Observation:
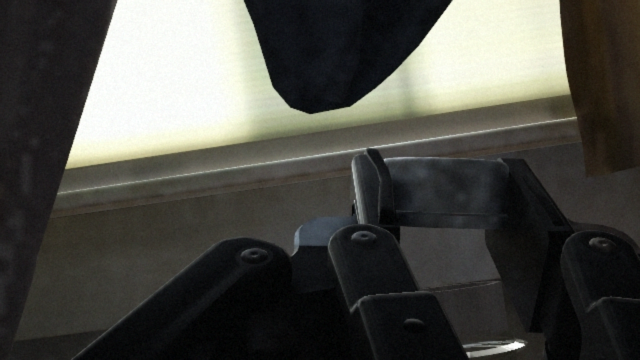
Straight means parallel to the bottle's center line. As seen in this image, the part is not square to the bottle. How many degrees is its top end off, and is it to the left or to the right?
10 degrees, to the right
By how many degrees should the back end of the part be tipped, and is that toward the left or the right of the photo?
10°, toward the left.
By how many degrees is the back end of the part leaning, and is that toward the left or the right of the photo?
10°, toward the right.
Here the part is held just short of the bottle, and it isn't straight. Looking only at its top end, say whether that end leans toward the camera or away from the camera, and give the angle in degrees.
Toward the camera, 4°
